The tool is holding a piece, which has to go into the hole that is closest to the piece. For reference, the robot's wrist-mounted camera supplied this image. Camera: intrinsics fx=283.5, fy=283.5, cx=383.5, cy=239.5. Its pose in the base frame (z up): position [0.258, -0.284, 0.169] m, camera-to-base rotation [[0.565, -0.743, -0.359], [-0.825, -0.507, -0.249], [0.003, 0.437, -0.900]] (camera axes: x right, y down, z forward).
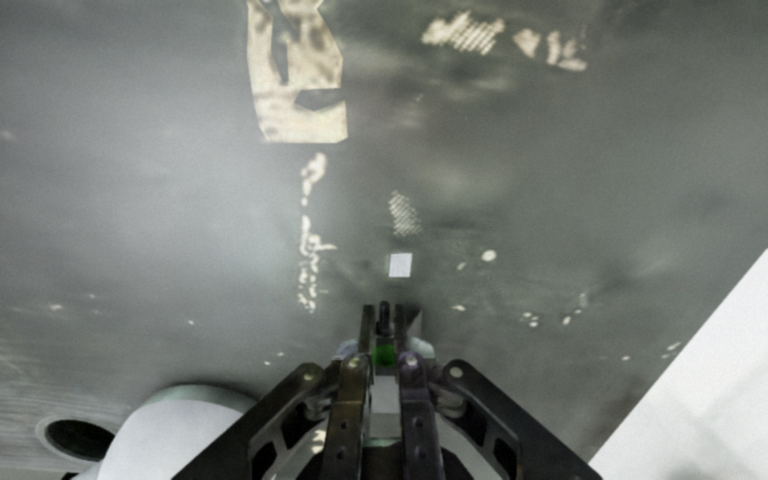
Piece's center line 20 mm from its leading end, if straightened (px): [383, 306]

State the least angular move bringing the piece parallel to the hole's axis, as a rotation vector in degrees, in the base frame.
[2, -3, 1]
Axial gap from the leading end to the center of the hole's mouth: 15.4 mm
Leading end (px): [383, 333]

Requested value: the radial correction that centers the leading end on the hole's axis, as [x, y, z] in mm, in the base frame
[0.9, -1.3, 2.2]
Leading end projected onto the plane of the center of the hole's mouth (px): [384, 352]
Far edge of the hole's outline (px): [386, 345]
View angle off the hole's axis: 42°
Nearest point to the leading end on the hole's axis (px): [386, 336]
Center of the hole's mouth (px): [386, 355]
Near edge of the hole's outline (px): [386, 365]
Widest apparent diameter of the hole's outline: 24 px
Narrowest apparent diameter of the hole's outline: 19 px
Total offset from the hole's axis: 2.8 mm
